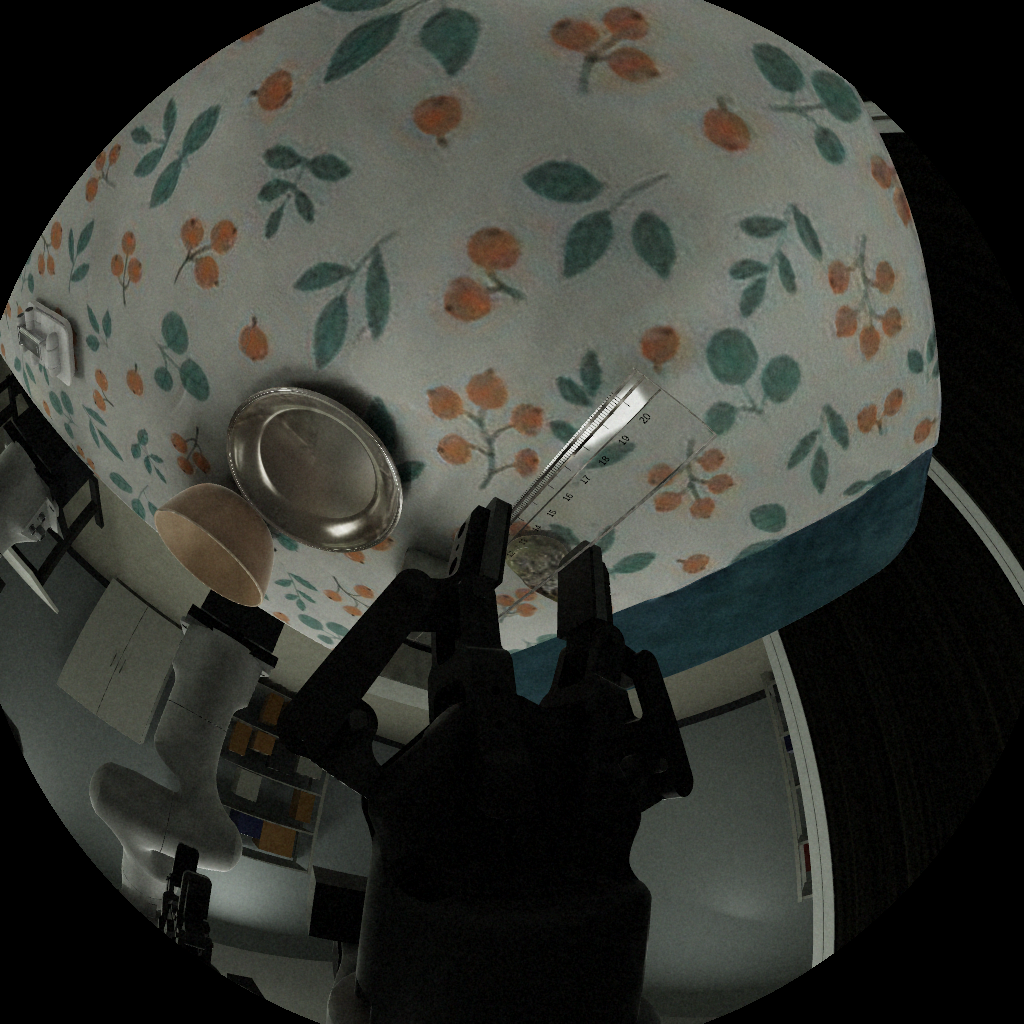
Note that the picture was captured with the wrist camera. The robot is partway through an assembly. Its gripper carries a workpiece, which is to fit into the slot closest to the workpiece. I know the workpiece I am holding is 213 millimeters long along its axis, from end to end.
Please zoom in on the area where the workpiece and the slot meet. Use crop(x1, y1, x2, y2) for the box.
crop(380, 600, 480, 700)
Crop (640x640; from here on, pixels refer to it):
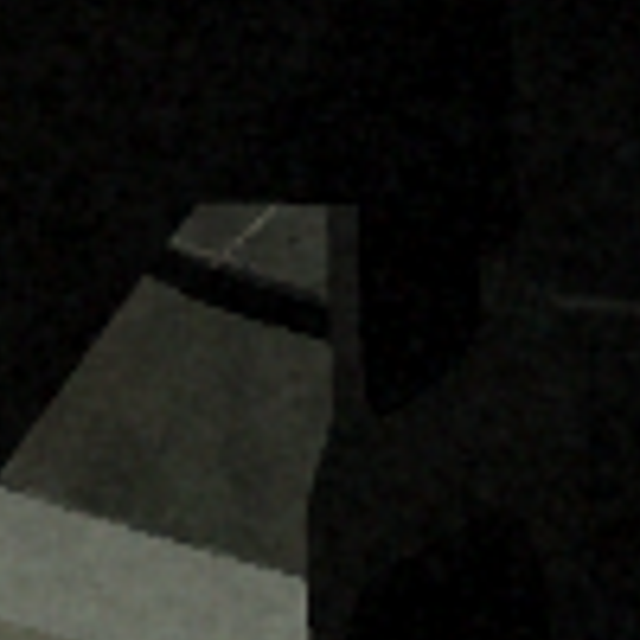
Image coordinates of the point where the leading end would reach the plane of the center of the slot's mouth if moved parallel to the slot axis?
(283, 304)
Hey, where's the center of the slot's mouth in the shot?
(285, 306)
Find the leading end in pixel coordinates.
(293, 290)
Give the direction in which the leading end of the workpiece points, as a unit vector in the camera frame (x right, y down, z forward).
[-0.50, 0.57, 0.65]
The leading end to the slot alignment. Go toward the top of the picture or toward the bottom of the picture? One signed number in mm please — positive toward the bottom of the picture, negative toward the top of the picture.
0.2
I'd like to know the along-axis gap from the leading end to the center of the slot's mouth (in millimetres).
4.2 mm
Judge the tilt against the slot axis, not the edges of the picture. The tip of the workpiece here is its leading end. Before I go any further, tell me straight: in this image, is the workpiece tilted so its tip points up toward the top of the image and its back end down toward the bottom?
Yes
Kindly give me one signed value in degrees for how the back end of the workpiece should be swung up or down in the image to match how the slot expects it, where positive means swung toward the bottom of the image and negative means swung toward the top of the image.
-4°
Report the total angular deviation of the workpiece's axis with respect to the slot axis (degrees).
5°
